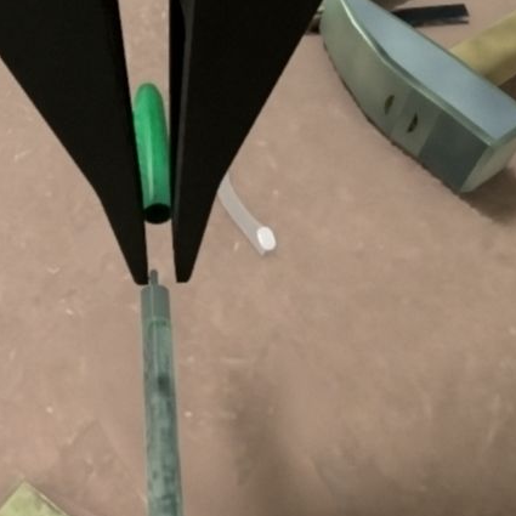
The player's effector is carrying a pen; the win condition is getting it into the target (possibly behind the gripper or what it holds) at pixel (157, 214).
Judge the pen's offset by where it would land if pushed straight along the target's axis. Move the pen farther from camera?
Yes
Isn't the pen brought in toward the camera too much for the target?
Yes
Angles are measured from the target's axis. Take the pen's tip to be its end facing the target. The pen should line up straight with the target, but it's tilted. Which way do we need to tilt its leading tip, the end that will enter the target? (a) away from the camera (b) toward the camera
b
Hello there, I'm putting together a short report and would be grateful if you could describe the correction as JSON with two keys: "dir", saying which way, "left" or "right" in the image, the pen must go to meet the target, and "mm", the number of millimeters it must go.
{"dir": "right", "mm": 2}
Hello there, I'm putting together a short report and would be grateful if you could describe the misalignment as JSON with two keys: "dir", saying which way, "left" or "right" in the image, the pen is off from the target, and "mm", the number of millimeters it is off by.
{"dir": "left", "mm": 2}
